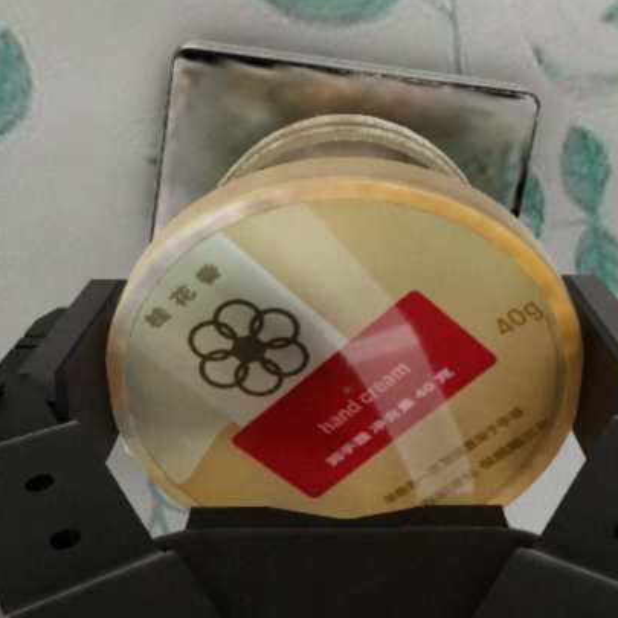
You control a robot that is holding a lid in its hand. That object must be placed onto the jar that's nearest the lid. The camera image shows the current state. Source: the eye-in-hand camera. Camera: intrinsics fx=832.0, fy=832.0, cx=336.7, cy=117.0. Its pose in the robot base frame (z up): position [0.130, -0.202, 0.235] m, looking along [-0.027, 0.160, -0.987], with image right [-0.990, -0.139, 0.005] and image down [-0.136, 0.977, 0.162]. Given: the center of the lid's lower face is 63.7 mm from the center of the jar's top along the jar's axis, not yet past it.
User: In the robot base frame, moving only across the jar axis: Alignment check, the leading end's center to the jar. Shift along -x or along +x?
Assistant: -x

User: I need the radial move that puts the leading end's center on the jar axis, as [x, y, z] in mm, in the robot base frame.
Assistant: [-2.2, 8.8, 0.0]

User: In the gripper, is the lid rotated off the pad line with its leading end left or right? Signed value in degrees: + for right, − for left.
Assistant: 0

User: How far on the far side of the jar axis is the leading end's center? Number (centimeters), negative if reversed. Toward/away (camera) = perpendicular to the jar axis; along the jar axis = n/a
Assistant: -0.91

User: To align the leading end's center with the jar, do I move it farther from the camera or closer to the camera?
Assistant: Farther

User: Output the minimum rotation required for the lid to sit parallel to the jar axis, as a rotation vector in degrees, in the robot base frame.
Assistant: [14, 2, 0]

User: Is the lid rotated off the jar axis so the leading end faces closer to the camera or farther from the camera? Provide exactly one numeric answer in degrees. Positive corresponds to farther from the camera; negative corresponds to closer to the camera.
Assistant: -15

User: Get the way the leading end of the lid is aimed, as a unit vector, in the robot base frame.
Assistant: [0.03, -0.25, -0.97]
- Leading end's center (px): (344, 360)
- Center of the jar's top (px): (345, 276)
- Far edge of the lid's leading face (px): (351, 523)
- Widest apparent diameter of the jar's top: 299 px
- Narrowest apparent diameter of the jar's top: 282 px
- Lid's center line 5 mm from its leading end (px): (345, 381)
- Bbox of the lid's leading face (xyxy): [116, 156, 573, 523]
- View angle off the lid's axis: 40°
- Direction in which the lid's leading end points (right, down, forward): [0.00, -0.41, 0.91]
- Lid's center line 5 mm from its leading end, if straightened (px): (345, 374)
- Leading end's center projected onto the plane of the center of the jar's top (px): (341, 240)
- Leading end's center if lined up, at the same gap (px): (350, 411)
